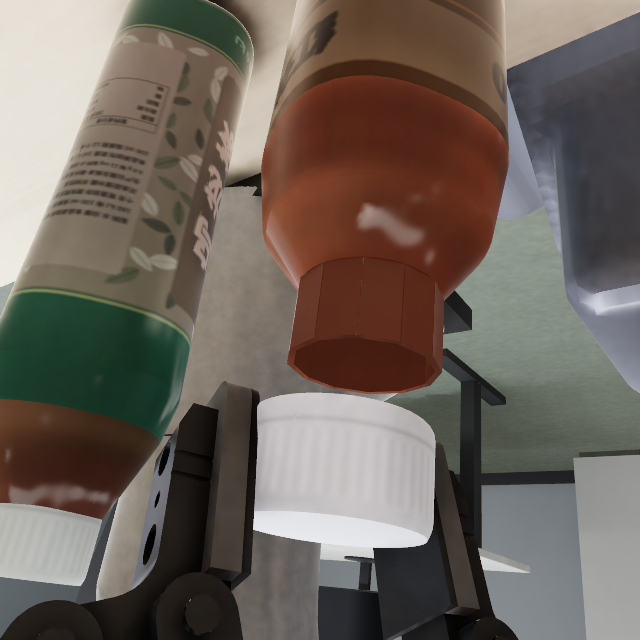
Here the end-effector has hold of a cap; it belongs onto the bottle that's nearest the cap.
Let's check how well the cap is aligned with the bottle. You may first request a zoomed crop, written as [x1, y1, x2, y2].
[160, 290, 510, 640]
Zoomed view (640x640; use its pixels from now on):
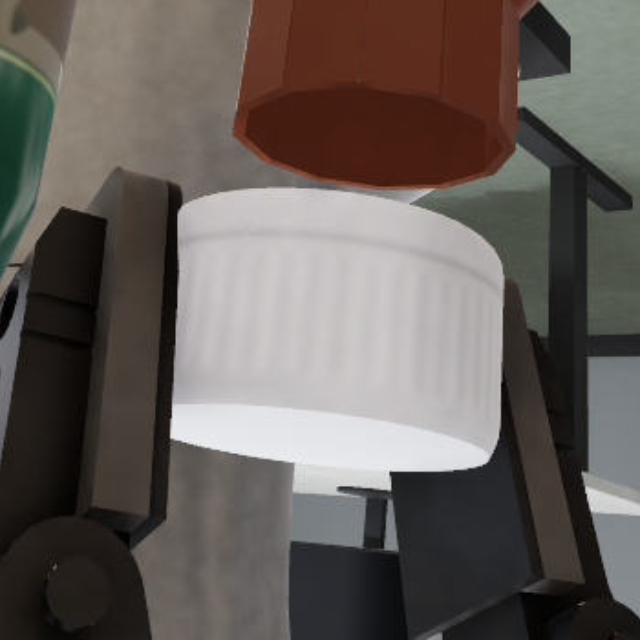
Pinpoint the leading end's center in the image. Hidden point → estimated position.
[328, 247]
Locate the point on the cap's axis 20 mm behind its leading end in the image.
[310, 433]
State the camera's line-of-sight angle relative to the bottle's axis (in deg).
68 degrees
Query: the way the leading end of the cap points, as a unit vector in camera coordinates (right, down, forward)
[0.11, -0.88, 0.46]
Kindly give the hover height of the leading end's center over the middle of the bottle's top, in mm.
13.0 mm
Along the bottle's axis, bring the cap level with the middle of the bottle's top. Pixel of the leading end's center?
[339, 140]
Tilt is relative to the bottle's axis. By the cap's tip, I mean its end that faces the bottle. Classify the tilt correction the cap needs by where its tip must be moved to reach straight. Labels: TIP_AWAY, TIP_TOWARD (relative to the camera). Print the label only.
TIP_TOWARD
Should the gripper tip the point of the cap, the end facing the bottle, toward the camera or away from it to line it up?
Toward the camera
